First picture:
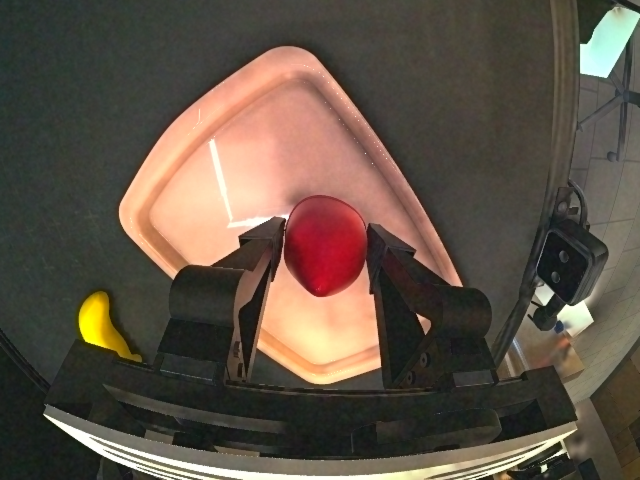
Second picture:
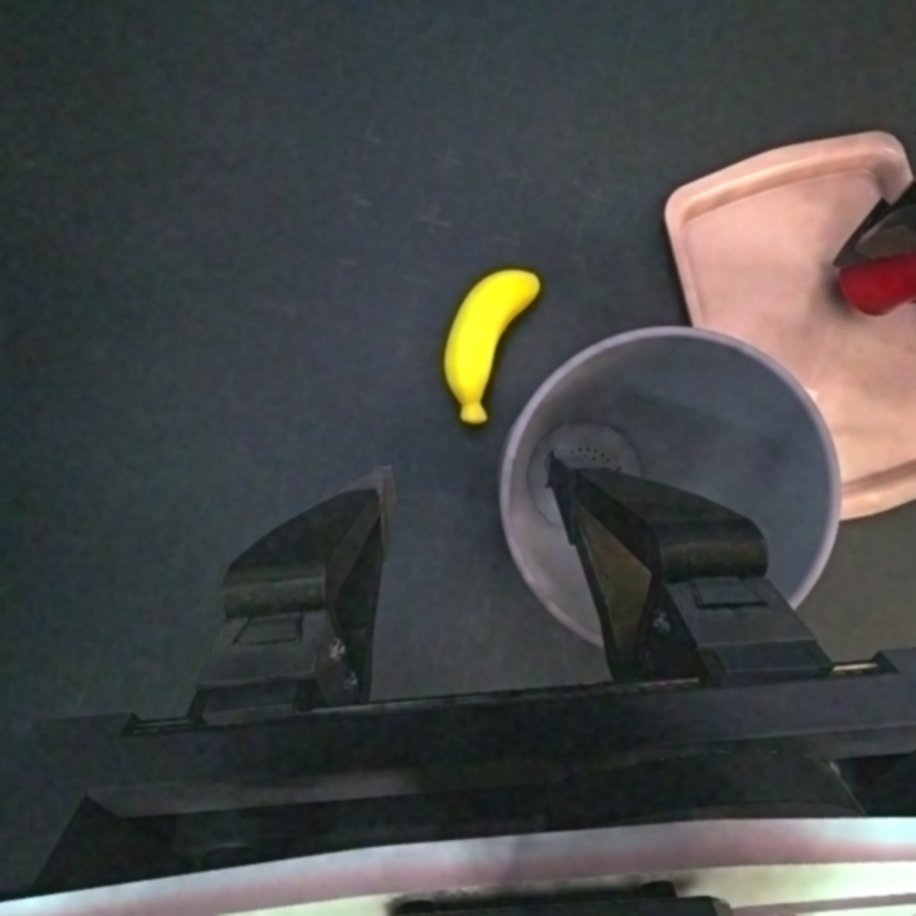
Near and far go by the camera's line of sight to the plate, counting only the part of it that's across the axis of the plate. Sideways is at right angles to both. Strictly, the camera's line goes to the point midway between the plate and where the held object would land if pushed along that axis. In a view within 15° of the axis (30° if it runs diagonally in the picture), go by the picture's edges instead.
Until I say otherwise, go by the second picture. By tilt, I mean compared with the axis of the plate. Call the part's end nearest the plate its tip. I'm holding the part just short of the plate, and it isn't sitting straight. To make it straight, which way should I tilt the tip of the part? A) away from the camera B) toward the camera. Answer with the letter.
A
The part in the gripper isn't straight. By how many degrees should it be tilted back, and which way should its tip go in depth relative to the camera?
5°, tip away from the camera
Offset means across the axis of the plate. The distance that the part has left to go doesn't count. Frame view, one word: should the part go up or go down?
down
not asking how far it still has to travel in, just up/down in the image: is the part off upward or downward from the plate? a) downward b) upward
b
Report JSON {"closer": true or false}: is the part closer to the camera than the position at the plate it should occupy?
{"closer": false}
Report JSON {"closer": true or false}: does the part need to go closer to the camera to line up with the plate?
{"closer": true}
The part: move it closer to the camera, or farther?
Closer
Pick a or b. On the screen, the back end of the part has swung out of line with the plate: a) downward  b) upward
b
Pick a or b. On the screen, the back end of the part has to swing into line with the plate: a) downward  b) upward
a
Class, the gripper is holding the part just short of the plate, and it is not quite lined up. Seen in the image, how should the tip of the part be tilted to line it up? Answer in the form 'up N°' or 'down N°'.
up 4°
